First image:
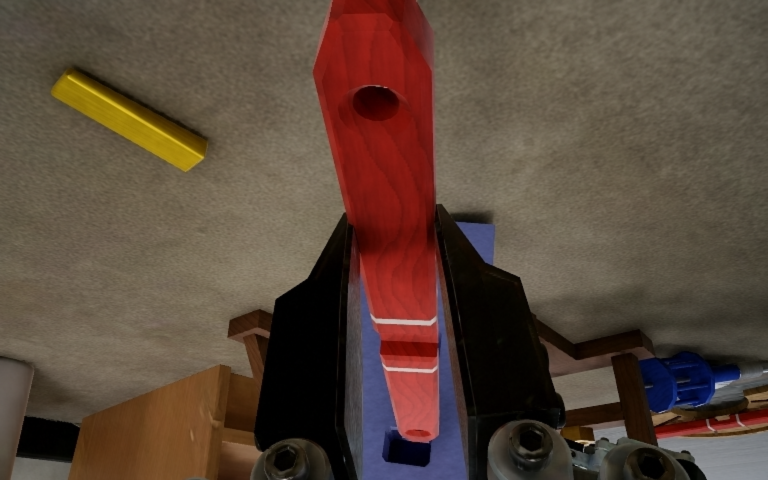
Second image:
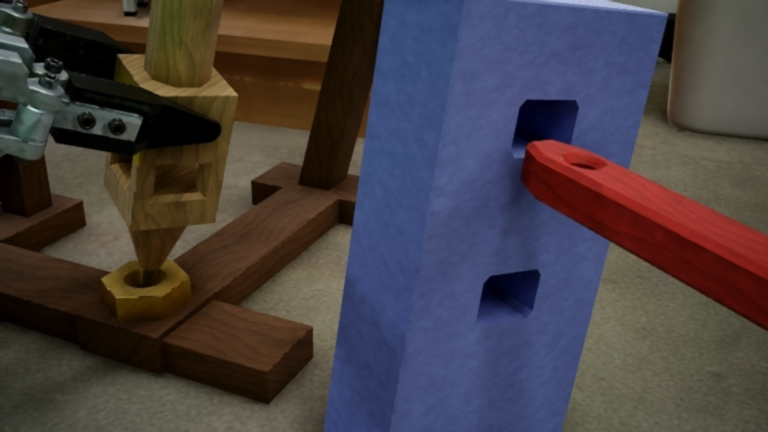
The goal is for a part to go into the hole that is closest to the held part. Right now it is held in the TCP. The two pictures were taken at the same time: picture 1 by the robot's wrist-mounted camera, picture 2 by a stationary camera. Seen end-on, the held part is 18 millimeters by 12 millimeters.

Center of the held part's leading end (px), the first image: [419, 429]
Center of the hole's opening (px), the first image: [407, 446]
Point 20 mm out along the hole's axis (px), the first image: [404, 437]
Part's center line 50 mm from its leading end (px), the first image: [415, 395]
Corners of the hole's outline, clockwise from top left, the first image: [386, 425], [432, 431], [429, 467], [381, 461]
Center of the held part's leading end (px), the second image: [533, 159]
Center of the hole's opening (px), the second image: [545, 128]
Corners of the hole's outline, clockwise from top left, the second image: [521, 99], [580, 100], [567, 156], [509, 158]
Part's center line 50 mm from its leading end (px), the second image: [684, 238]
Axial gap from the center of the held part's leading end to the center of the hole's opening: 3.3 mm
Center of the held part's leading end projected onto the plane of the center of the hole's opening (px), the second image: [525, 156]
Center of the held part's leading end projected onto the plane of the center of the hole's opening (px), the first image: [420, 431]

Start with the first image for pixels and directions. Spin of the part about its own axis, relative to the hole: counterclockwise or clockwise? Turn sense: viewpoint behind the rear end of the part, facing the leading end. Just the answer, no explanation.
Counterclockwise

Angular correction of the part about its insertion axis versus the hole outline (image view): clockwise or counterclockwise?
clockwise

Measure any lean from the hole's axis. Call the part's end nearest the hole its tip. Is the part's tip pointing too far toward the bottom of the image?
Yes

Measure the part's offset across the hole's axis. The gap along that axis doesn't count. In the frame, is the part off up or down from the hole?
up

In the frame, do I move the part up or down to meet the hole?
down

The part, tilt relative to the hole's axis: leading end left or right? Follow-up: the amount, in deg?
0°

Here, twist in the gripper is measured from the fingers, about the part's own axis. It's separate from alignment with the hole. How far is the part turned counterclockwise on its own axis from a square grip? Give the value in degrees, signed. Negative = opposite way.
-8

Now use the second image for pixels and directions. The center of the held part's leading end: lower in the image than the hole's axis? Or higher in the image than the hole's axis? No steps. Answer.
Lower
